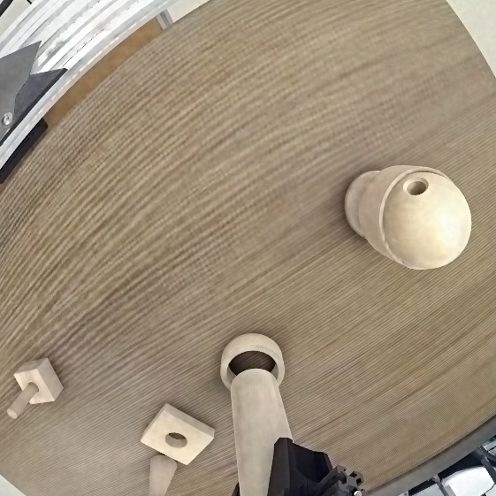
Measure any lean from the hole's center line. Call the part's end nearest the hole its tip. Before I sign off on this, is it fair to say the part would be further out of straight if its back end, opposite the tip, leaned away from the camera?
Yes
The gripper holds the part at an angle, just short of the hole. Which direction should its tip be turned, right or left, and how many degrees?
Right, 4.9 degrees
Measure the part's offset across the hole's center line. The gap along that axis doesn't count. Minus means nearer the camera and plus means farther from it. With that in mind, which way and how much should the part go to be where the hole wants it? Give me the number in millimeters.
-6 mm
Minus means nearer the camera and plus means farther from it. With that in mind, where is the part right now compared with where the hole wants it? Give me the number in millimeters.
+6 mm
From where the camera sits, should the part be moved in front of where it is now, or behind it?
in front
